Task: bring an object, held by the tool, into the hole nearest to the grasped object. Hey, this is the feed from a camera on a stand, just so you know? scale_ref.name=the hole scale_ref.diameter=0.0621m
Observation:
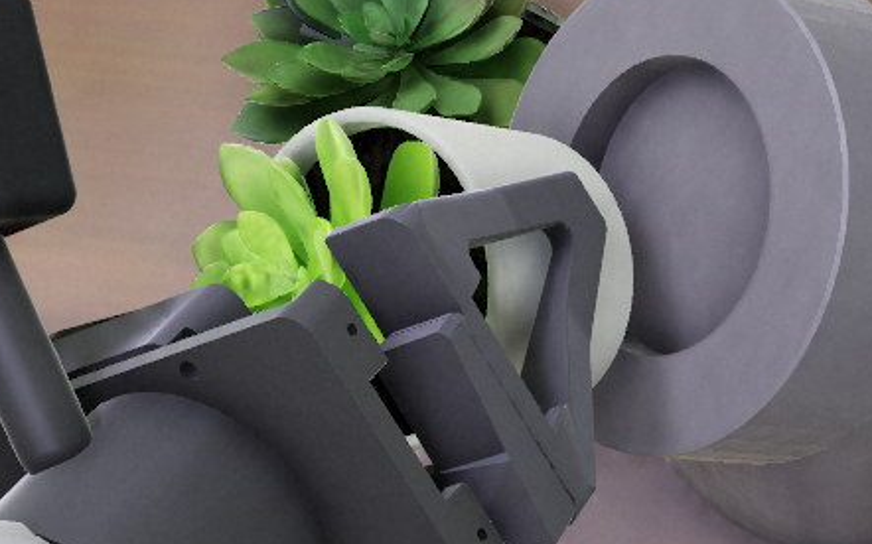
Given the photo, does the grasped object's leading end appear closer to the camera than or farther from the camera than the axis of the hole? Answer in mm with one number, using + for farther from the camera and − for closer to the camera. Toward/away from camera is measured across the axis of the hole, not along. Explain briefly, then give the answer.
Leading end at (526, 275), hole at (660, 205)
Gap along the axis ≈ 7.8 mm
Pushed straight in, it lands at (553, 278)
Its miss has a component of 97.0 px farther from the camera
Scale that way ≈ 3.31 px/mm
Offset = 97.0 / 3.31 = 29.3 mm
Final answer: 29.3

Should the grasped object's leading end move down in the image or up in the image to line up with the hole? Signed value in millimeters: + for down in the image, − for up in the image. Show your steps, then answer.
Leading end at (526, 275), hole at (660, 205)
Gap along the axis ≈ 7.8 mm
Pushed straight in, it lands at (553, 278)
Its miss has a component of 85.6 px down in the image
Scale that way ≈ 4.81 px/mm
Offset = 85.6 / 4.81 = 17.8 mm
Final answer: -17.8

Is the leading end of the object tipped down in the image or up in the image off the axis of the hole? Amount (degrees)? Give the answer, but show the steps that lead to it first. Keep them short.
Leading end at (526, 275)
50 mm back along its center line: (366, 282)
If it were straight, that would be at (343, 254)
The difference has a component of 25.2 px down in the image
At about 5.01 px/mm, that's 25.2 / 5.01 = 5.0 mm
Its tail end leans asin(5.0 / 50) = 6° that way, so its leading end points up in the image
Final answer: Up, 6°

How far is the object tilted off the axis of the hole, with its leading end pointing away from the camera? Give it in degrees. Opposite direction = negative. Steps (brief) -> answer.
If it were straight, the object would be seen about 48° from end-on
It's seen about 40° from end-on
Its tail end leans 48 - 40 = 8° closer to the camera, so its leading end points farther from the camera
Final answer: 8
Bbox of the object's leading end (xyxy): [421, 134, 637, 415]
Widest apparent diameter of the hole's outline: 302 px
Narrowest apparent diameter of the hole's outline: 210 px
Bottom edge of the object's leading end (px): (518, 414)
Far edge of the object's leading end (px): (421, 263)
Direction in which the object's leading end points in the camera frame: [0.62, -0.02, 0.78]
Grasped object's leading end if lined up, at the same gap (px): (633, 201)
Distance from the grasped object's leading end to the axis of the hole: 34.3 mm
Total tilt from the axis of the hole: 10°
